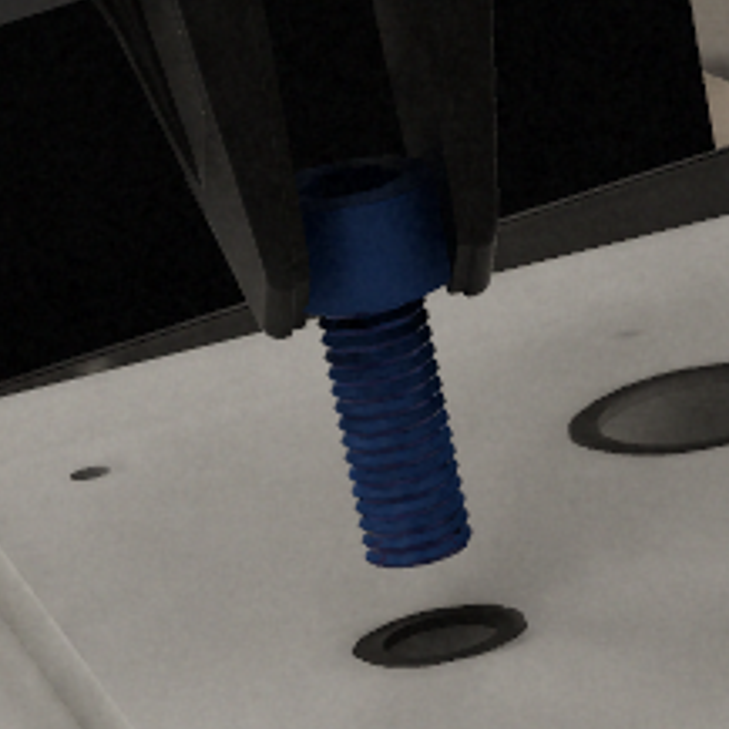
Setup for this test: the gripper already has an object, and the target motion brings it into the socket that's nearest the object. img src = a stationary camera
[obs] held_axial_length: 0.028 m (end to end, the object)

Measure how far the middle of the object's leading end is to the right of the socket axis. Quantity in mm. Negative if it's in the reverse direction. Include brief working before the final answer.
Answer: Leading end at (419,550), socket at (440,635)
Gap along the axis ≈ 6.2 mm
Pushed straight in, it lands at (434,629)
Its miss has a component of 5.3 px left
Scale that way ≈ 13.53 px/mm
Offset = 5.3 / 13.53 = 0.4 mm
Answer: -0.4

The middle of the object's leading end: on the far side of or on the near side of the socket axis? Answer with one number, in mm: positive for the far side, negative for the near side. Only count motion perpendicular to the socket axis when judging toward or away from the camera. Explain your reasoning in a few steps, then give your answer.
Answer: Leading end at (419,550), socket at (440,635)
Gap along the axis ≈ 6.2 mm
Pushed straight in, it lands at (434,629)
Its miss has a component of 7.3 px to the far side
Scale that way ≈ 4.34 px/mm
Offset = 7.3 / 4.34 = 1.7 mm
Answer: 1.7
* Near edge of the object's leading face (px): (422,568)
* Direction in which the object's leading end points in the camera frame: [0.17, 0.90, 0.40]
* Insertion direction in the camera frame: [0.19, 0.91, 0.38]
